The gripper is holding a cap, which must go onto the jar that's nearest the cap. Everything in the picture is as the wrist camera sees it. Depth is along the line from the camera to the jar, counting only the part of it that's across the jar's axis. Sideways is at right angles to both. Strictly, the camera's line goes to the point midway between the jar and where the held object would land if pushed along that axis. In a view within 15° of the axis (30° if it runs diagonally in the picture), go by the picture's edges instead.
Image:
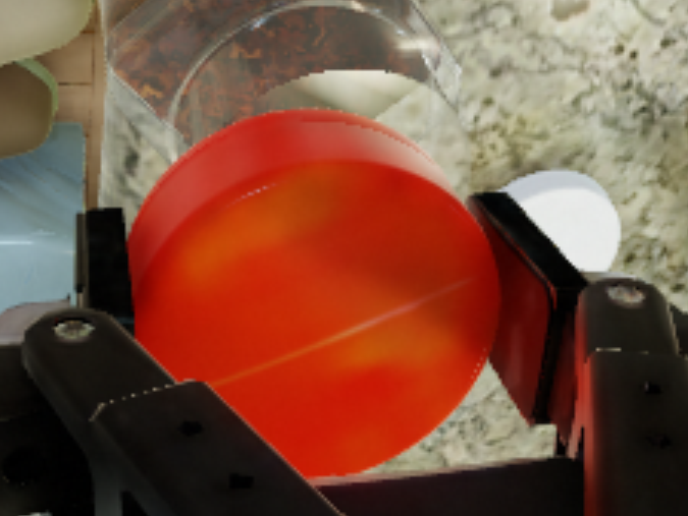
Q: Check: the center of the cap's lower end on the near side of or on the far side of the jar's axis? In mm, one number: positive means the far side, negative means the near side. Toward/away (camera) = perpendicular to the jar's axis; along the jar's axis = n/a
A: 0.3
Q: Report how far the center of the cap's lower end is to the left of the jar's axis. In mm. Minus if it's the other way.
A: 9.6
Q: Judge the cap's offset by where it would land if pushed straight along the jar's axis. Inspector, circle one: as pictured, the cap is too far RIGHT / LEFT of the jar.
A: Left
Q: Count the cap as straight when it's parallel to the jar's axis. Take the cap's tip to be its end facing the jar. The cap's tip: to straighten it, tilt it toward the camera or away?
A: Toward, by 13°.
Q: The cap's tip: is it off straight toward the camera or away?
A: Away, by 13°.
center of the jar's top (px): (332, 195)
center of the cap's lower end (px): (296, 269)
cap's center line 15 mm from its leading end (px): (314, 315)
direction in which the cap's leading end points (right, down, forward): [-0.03, -0.37, 0.93]
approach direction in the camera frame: [-0.07, -0.57, 0.82]
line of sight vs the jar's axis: 40 deg
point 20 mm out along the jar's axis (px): (361, 272)
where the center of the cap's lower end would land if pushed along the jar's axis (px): (280, 215)
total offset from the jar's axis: 9.6 mm
